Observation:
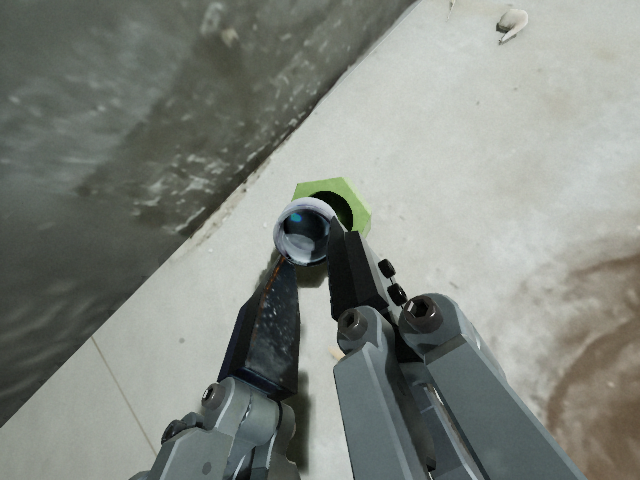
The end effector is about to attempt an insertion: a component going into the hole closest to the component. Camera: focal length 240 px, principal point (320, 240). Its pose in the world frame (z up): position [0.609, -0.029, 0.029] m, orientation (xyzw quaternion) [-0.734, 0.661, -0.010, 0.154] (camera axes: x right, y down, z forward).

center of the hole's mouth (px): (324, 219)
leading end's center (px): (309, 225)
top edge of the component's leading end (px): (308, 196)
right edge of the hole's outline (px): (353, 221)
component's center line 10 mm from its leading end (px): (306, 233)
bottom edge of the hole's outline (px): (324, 247)
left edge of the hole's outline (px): (297, 218)
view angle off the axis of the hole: 16 degrees
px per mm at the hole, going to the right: 1.8
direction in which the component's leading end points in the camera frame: [0.07, -0.43, 0.90]
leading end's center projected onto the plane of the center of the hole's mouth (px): (314, 222)

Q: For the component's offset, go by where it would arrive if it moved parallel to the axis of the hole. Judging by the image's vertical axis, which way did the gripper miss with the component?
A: Down

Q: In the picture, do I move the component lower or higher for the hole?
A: Move it higher in the picture.

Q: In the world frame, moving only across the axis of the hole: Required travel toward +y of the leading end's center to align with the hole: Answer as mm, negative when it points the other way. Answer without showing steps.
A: -5.6

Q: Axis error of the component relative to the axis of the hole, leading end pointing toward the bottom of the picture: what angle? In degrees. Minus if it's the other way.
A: -11

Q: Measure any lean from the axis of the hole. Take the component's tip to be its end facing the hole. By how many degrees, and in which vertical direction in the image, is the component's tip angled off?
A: 11° up

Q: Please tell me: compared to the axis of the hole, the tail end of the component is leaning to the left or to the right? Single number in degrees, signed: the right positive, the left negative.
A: 9

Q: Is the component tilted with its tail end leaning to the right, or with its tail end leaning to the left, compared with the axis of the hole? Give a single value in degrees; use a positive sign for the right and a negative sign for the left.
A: 9

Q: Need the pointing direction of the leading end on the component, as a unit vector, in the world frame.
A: [0.62, 0.15, -0.77]

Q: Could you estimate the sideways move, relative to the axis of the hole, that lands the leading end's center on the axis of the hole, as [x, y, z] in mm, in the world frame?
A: [1.3, -5.6, 0.7]
